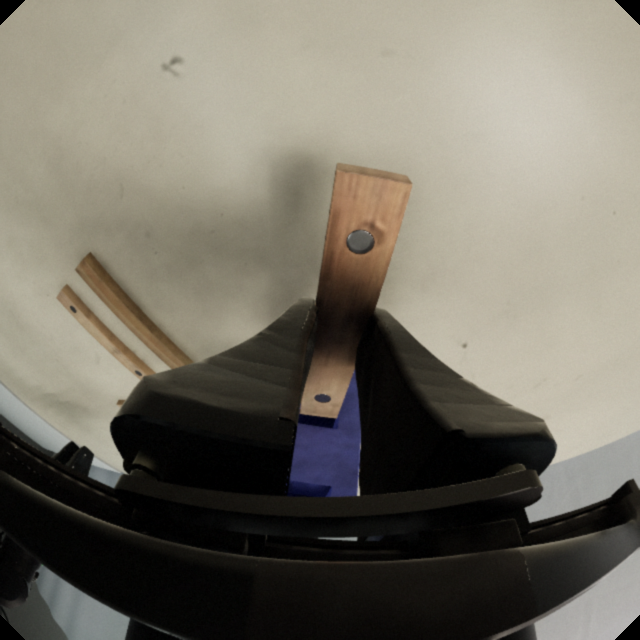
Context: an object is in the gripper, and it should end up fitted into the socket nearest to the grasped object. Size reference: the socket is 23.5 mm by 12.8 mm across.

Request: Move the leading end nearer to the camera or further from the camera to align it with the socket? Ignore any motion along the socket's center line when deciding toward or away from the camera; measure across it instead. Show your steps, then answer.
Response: Leading end at [318, 409], socket at [314, 413]
Gap along the axis ≈ 1.0 mm
Pushed straight in, it lands at [318, 411]
Its miss has a component of 3.6 px further from the camera
Scale that way ≈ 1.81 px/mm
Offset = 3.6 / 1.81 = 2.0 mm
=> Nearer
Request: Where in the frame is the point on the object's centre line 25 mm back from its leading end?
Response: [325, 381]
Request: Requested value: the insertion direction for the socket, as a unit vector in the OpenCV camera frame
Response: [-0.11, 0.72, 0.69]
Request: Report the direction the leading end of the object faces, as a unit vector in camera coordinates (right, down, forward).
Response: [-0.12, 0.71, 0.69]
